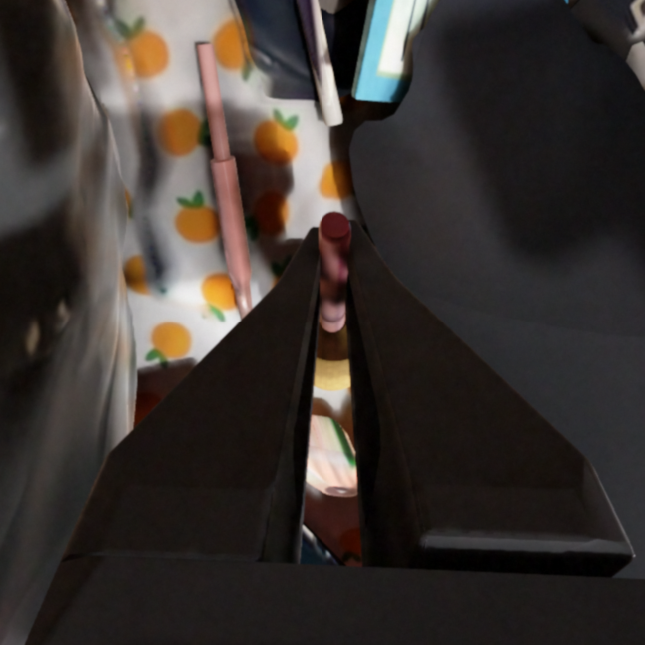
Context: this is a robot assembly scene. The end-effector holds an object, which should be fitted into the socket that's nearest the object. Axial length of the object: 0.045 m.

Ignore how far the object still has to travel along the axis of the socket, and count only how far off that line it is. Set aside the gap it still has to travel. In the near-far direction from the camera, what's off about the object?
It's too near the camera.
